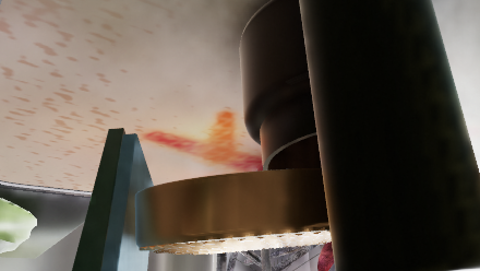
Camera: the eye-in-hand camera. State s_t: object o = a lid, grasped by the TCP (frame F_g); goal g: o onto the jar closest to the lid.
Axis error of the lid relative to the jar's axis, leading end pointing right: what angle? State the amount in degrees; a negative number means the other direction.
1
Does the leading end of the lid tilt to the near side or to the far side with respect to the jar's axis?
Near side
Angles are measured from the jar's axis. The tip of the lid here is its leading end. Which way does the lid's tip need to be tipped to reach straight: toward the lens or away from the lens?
Away from the lens, by 12°.
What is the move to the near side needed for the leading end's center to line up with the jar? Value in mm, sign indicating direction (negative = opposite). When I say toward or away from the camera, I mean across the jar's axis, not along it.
-8.8
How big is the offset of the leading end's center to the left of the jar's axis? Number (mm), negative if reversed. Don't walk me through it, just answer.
24.5
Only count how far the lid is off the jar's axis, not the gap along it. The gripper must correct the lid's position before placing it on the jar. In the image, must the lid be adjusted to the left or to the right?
To the right
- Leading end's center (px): (255, 187)
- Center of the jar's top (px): (353, 161)
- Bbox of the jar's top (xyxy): [263, 122, 447, 190]
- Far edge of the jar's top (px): (349, 189)
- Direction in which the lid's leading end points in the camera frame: [-0.08, -0.97, 0.23]
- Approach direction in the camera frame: [-0.09, -0.90, 0.43]
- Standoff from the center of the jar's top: 6.8 mm
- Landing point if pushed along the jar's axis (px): (253, 160)
